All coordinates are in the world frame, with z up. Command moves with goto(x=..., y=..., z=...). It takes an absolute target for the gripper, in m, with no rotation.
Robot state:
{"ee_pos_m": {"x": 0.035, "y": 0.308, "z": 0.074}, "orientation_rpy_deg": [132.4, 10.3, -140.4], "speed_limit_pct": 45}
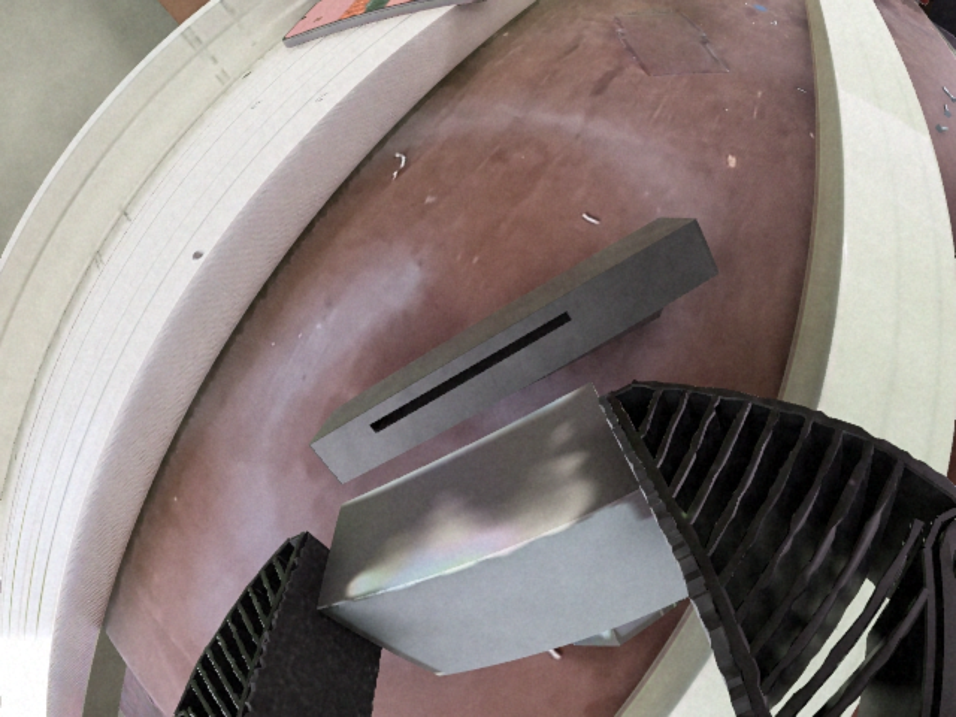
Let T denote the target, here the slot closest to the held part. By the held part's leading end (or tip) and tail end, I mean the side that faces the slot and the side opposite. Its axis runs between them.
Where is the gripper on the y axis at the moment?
0.308
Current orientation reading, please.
[132.4, 10.3, -140.4]
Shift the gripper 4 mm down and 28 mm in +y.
goto(x=0.035, y=0.336, z=0.070)
